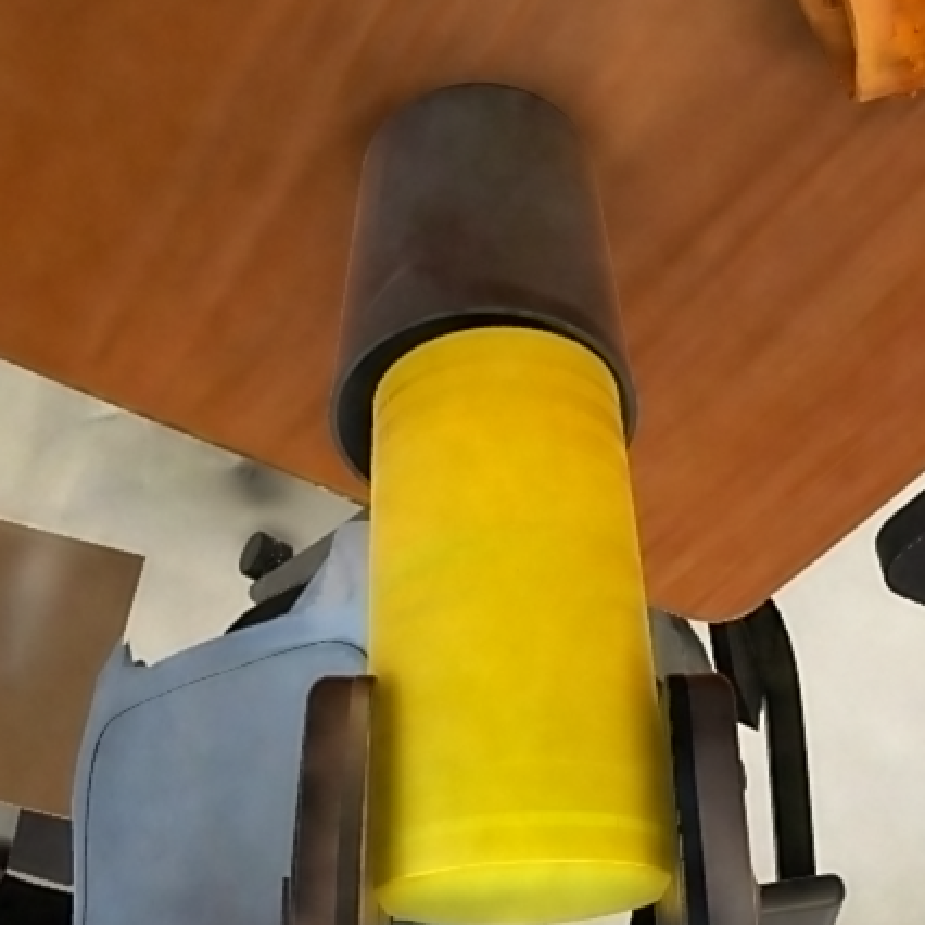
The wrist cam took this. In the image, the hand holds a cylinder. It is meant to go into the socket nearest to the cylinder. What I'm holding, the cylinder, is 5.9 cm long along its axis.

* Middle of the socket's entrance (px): (483, 425)
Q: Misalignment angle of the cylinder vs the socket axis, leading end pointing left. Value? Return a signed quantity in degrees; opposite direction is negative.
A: 1
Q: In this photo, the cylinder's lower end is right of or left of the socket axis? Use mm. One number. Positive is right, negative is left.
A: 2
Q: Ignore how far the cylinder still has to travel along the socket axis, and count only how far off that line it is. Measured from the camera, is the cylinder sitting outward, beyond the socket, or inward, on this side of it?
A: Inward
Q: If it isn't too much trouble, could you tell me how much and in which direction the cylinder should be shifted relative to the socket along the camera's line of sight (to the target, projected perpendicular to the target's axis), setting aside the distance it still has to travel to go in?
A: 18 mm away from the camera
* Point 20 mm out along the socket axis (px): (485, 536)
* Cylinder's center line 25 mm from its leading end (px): (506, 588)
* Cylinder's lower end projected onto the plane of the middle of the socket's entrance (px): (493, 328)
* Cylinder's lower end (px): (496, 406)
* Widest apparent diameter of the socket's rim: 291 px
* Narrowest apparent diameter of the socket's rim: 204 px
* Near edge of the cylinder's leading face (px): (495, 325)
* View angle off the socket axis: 46°
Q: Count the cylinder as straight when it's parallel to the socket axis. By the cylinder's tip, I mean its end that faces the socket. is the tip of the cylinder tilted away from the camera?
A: no
